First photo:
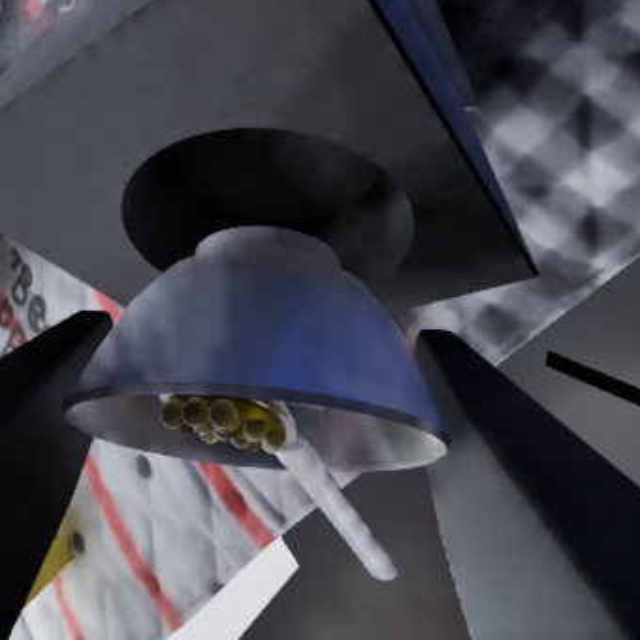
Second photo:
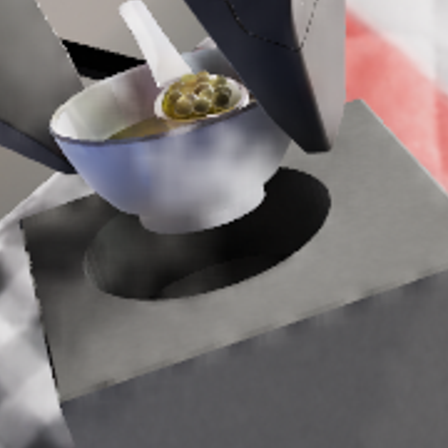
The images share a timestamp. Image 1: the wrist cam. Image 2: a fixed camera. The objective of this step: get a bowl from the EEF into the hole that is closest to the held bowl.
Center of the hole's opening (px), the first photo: (265, 235)
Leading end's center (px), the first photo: (267, 263)
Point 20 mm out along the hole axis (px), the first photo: (251, 393)
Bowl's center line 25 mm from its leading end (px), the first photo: (248, 501)
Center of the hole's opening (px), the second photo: (204, 229)
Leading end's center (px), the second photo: (202, 206)
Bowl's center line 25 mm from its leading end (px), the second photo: (166, 62)
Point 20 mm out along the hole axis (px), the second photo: (169, 121)
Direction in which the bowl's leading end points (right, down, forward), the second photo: [0.28, 0.88, 0.38]
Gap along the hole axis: 3 mm
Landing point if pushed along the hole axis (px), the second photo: (207, 222)
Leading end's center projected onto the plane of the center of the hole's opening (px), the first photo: (268, 245)
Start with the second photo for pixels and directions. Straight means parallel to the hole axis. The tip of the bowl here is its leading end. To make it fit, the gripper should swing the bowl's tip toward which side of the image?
Right
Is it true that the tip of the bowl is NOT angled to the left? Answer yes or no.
no
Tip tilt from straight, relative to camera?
5° toward the camera.
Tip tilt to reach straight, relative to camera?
5° away from the camera.
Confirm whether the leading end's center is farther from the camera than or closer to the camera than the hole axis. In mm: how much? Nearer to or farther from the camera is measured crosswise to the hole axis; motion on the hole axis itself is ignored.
Farther, 2 mm
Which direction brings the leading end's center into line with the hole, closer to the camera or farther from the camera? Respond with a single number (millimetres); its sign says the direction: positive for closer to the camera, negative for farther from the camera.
2
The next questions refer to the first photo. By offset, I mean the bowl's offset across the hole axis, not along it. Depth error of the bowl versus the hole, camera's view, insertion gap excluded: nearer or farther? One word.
farther
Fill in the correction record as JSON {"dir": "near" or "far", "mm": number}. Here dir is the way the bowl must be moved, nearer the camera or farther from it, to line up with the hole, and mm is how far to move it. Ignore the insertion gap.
{"dir": "near", "mm": 2}
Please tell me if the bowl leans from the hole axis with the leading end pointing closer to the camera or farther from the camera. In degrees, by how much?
Closer, 6°
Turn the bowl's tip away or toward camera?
away
